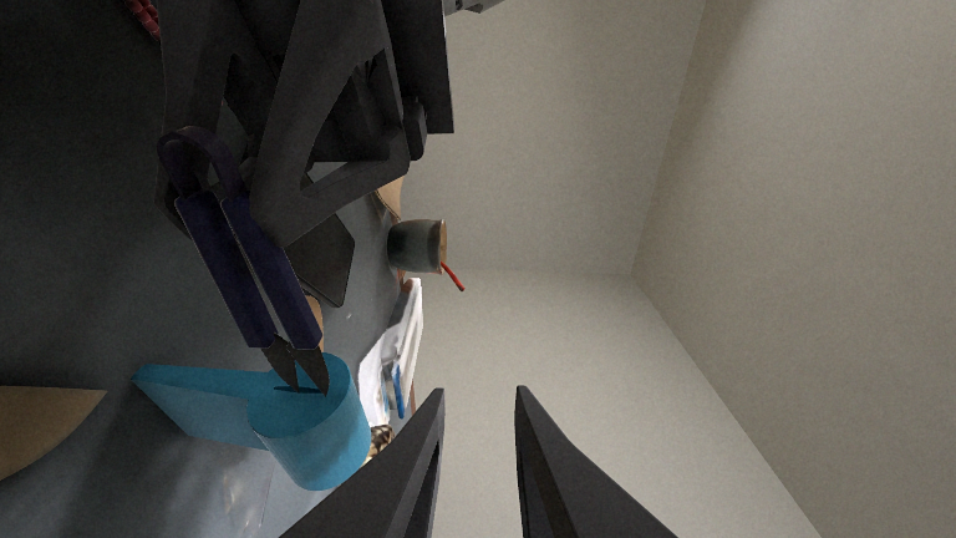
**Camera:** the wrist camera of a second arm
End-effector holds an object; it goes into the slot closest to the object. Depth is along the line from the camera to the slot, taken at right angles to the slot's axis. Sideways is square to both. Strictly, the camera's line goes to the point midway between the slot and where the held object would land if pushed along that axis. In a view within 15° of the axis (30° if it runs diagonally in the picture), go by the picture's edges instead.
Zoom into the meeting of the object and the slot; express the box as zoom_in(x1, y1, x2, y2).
zoom_in(180, 210, 420, 450)
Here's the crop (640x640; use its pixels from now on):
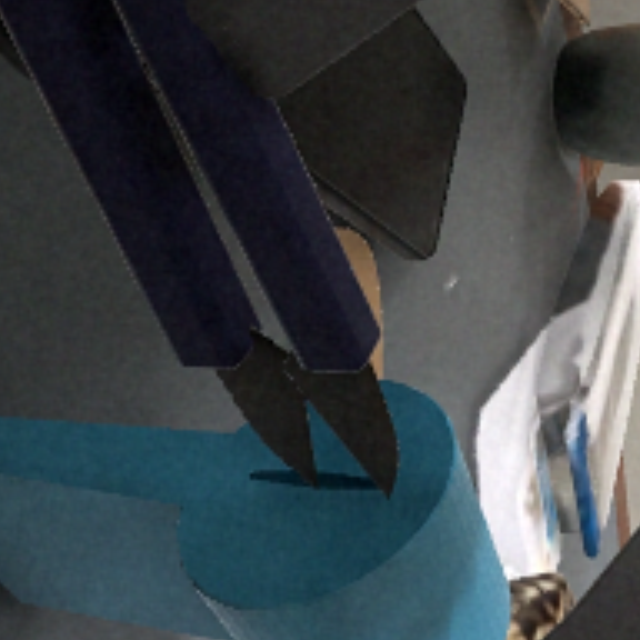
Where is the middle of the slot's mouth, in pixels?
[321, 480]
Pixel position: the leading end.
[354, 494]
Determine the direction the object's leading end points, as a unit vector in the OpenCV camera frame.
[-0.02, 0.80, 0.60]
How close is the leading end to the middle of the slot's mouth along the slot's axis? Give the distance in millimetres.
3.0 mm
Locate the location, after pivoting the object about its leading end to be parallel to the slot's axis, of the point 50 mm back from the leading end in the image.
[232, 252]
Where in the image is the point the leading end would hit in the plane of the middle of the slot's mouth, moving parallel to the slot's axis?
[359, 505]
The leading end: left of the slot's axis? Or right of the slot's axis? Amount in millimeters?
right, 2.9 mm
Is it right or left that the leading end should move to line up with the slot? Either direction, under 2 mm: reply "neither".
left
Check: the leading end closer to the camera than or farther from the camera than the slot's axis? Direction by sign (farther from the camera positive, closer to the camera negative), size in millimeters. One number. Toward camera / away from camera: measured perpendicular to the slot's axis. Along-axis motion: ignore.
-8.2
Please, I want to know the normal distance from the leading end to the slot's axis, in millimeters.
8.7 mm
